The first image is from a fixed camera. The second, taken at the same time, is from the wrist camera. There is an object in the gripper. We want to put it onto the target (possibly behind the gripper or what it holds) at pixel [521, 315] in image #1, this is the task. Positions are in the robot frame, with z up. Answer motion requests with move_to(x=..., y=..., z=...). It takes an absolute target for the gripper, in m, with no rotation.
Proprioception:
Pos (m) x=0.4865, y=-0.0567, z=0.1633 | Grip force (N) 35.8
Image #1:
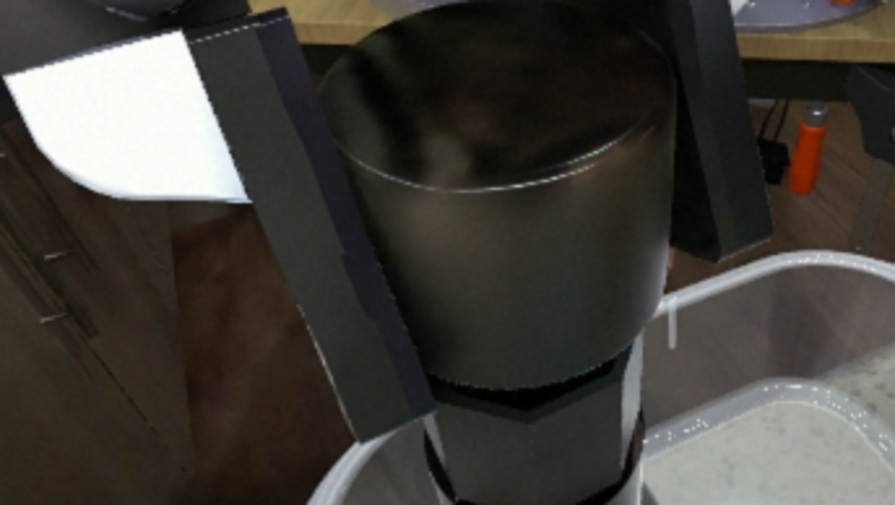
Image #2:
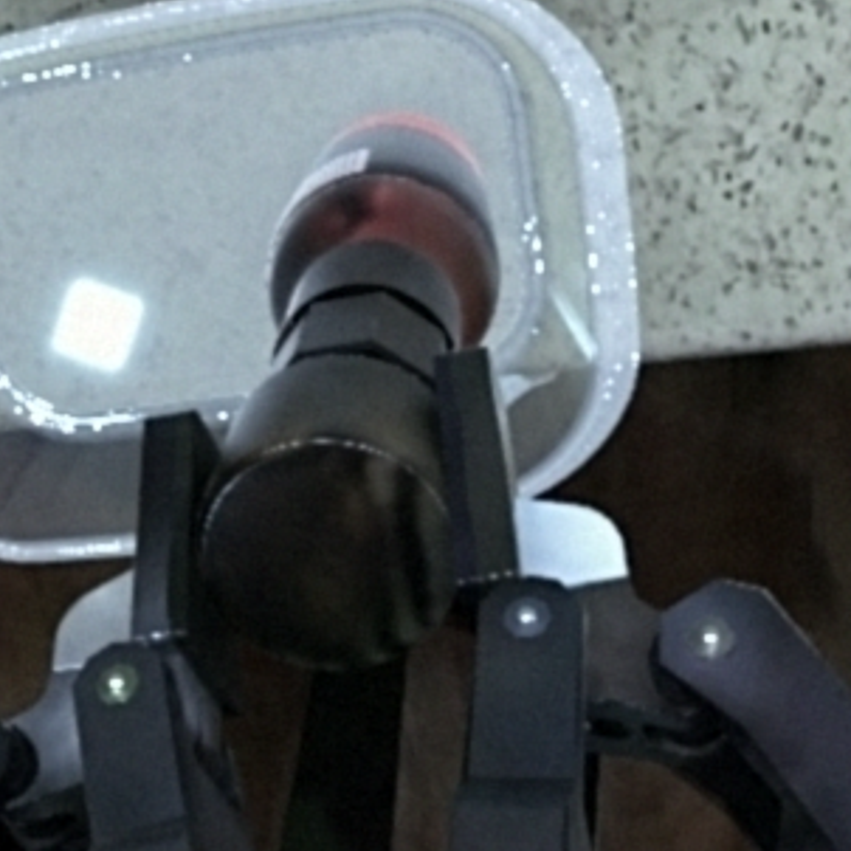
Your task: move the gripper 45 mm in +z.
move_to(x=0.4865, y=-0.0567, z=0.2083)

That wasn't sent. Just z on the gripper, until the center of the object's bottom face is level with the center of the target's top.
move_to(x=0.4865, y=-0.0567, z=0.1588)

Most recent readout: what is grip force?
35.8 N
